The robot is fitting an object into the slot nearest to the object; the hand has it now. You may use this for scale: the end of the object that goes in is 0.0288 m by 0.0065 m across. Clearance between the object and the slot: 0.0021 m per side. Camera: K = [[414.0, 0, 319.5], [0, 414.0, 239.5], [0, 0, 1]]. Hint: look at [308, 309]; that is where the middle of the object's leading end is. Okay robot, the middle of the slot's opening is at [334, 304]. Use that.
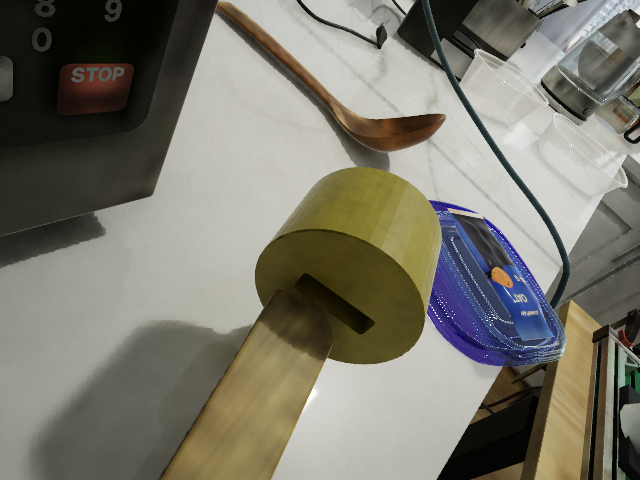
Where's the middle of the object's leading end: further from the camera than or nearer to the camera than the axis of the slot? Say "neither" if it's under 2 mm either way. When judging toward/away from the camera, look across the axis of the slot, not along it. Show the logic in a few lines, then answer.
Leading end at [308, 309], slot at [334, 304]
Gap along the axis ≈ 2.7 mm
Pushed straight in, it lands at [311, 304]
Its miss has a component of 10.6 px further from the camera
Scale that way ≈ 1.74 px/mm
Offset = 10.6 / 1.74 = 6.1 mm
Final answer: further
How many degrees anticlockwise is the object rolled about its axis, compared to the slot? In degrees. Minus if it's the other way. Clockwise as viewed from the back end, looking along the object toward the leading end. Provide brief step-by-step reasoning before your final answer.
Across its leading end, its midline runs from [287, 293] to [329, 325]
Matched to the slot, that would run from [287, 293] to [329, 324]
So it's rolled about 1° clockwise
Final answer: -1
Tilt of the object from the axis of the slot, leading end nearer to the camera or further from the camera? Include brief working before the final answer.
Leading end at [308, 309]
50 mm back along its center line: [245, 420]
If it were straight, that would be at [246, 425]
The difference has a component of 4.1 px nearer to the camera
At about 1.54 px/mm, that's 4.1 / 1.54 = 2.7 mm
Its back end leans asin(2.7 / 50) = 3° that way, so its leading end points further from the camera
Final answer: further
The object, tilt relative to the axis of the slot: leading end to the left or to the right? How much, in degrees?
1° right
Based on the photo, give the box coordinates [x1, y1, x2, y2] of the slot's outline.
[292, 271, 376, 335]
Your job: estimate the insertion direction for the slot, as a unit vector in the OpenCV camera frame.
[0.34, -0.56, 0.76]
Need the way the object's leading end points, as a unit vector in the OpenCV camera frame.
[0.34, -0.51, 0.79]
